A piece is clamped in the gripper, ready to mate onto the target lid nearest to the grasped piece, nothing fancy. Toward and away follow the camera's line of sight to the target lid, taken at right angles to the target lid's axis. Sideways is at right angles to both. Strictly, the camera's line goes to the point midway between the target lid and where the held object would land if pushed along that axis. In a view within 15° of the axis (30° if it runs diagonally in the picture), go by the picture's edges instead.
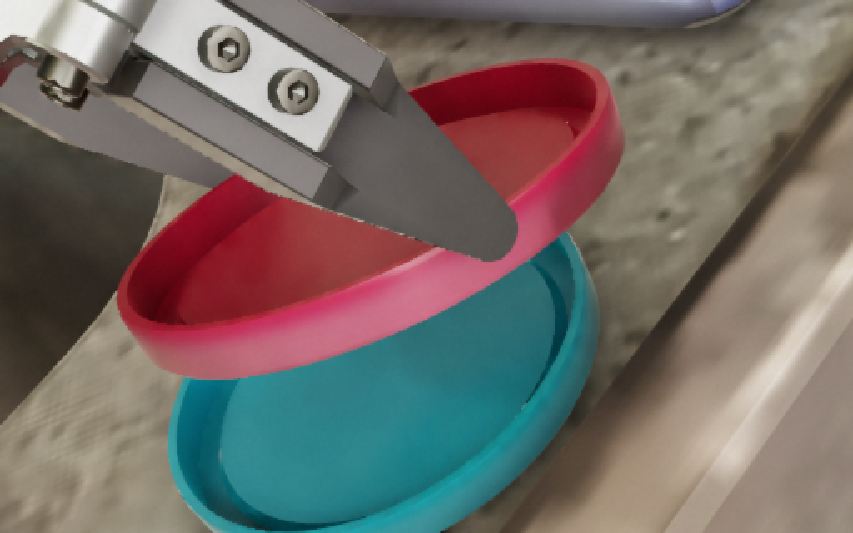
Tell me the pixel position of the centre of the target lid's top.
(368, 353)

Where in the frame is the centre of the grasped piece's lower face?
(382, 235)

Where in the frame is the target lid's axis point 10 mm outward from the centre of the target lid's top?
(342, 314)

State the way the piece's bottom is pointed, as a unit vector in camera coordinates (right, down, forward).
[0.40, 0.85, 0.34]

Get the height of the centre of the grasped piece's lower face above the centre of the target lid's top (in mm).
36.0

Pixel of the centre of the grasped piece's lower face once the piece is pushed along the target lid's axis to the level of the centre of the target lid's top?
(481, 389)

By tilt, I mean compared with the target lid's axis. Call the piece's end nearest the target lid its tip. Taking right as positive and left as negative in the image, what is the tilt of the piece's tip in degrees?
-7°

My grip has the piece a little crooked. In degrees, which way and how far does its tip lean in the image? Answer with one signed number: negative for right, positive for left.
7°

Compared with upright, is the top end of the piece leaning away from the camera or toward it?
away

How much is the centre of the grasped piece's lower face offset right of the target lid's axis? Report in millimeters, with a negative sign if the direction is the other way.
12.4

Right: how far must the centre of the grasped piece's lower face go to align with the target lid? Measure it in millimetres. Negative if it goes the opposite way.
-12.4

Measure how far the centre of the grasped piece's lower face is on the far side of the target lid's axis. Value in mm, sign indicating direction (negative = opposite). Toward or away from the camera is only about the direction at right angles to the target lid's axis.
-25.4

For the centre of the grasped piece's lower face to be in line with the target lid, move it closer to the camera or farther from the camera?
Farther
